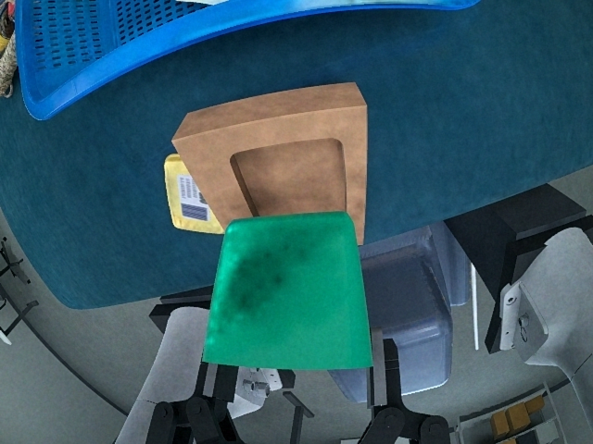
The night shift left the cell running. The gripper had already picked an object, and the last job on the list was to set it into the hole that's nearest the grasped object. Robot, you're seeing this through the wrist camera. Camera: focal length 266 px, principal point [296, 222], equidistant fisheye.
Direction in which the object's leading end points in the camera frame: [0.01, -0.87, 0.49]
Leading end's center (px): [298, 244]
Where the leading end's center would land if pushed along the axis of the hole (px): [297, 204]
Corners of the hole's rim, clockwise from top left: [224, 153], [343, 135], [347, 227], [262, 237]

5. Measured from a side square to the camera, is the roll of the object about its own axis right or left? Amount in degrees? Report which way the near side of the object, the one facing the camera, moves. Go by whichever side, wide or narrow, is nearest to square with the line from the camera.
Left, 9.6 deg
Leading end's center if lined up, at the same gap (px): [295, 235]

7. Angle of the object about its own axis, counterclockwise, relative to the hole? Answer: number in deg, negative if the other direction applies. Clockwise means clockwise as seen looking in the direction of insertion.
0.2
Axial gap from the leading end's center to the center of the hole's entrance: 29.7 mm

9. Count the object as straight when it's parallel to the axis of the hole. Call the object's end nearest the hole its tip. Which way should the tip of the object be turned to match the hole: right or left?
Left

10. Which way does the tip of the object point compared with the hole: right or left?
Right

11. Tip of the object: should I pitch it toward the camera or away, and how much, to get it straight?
Away, 9.0°

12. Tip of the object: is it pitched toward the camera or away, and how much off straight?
Toward, 9.0°

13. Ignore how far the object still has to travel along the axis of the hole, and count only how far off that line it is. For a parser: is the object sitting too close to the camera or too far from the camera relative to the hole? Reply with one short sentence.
It is too far from the camera.
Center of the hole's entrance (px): [295, 195]
